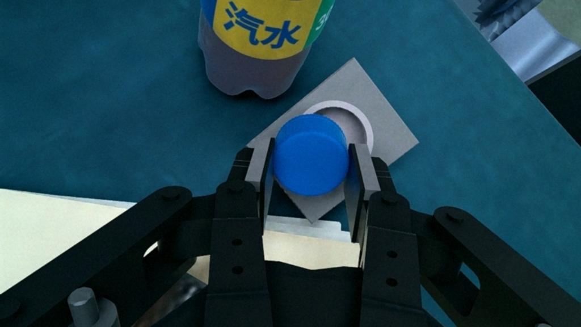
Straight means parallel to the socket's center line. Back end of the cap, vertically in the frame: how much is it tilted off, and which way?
19°, down

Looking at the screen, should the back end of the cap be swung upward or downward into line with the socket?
upward

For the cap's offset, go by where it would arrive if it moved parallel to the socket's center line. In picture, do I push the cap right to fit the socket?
Yes

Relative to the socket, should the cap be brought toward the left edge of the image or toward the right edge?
It should be brought toward the right edge.

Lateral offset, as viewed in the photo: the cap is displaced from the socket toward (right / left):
Left
